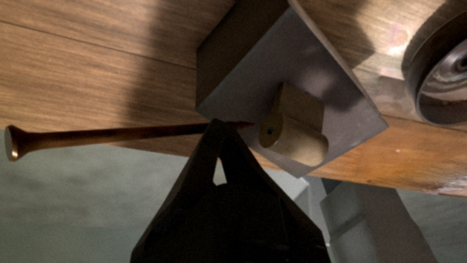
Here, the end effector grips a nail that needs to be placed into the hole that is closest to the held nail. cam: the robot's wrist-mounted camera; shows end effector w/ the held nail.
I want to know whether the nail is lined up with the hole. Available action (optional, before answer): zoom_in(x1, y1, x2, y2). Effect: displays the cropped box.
zoom_in(210, 70, 310, 170)
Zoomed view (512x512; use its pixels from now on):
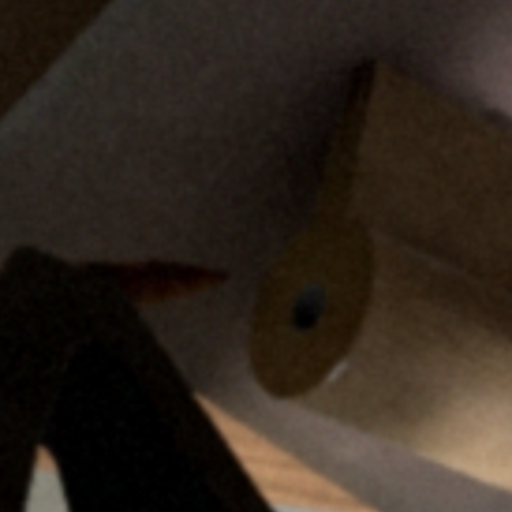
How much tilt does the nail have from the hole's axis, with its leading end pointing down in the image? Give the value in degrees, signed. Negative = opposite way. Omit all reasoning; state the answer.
-16.7
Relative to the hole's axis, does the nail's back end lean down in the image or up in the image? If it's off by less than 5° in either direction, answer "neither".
down
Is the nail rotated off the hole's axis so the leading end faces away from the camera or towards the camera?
away
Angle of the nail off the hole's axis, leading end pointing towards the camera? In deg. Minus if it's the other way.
-25.3
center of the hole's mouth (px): [308, 307]
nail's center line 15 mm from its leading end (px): [150, 282]
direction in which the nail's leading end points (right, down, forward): [0.67, -0.07, 0.74]
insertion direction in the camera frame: [0.83, 0.33, 0.45]
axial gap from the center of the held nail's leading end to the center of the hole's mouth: 12.2 mm
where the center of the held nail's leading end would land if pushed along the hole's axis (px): [297, 307]
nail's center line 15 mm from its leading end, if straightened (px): [130, 235]
